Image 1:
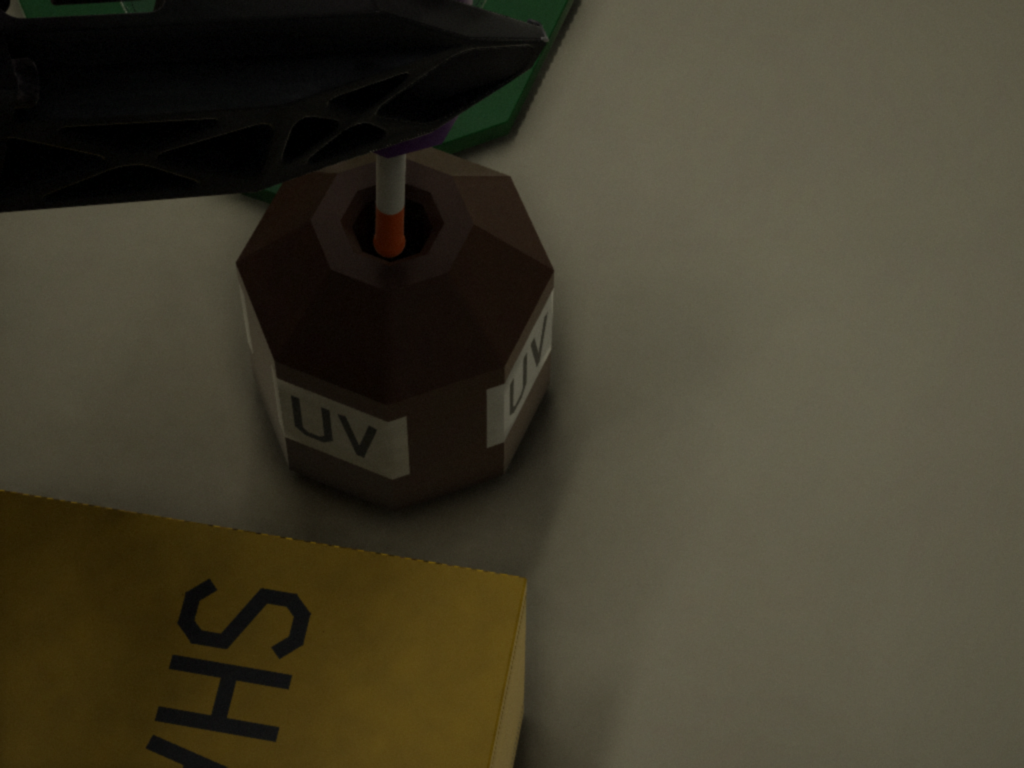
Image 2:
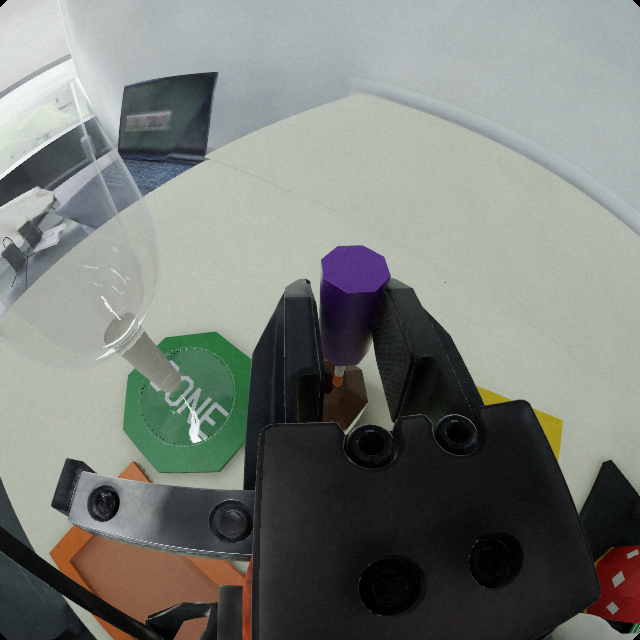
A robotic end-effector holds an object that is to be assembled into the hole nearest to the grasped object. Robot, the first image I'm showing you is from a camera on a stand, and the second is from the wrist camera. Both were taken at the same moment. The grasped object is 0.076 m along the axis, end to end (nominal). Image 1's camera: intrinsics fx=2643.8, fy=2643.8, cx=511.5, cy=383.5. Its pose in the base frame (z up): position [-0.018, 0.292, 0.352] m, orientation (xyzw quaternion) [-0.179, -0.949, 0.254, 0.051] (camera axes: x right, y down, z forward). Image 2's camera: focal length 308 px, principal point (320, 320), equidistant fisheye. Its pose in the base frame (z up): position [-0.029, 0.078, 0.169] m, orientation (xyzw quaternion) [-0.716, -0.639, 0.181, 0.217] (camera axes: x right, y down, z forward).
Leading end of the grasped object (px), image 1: (389, 250)
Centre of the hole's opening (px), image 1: (392, 222)
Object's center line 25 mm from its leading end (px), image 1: (391, 148)
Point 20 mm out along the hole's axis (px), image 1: (387, 142)
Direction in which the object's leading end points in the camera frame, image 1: [-0.05, 0.51, 0.86]
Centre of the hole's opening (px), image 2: (323, 381)
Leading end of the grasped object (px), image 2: (337, 383)
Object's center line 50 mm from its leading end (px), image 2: (347, 322)
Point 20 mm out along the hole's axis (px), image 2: (325, 364)
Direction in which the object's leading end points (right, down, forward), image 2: [-0.02, 0.58, 0.81]
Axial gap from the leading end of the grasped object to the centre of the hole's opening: 2 mm
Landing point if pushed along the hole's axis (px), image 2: (336, 385)
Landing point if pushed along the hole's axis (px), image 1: (389, 259)

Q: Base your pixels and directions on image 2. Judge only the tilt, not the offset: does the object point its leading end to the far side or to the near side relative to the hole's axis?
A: Near side

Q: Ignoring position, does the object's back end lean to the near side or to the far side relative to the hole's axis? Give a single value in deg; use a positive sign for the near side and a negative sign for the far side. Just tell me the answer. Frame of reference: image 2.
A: -3

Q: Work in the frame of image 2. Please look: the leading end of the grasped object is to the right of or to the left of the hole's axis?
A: Right

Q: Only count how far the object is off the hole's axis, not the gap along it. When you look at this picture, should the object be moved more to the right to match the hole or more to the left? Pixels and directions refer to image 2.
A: left

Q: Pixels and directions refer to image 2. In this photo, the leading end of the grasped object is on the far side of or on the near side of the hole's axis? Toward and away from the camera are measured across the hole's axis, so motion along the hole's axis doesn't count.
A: Near side

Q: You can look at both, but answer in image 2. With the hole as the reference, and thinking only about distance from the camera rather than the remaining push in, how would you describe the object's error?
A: Closer to the camera than the target

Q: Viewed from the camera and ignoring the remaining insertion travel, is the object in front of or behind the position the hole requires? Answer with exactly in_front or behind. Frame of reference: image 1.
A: in_front
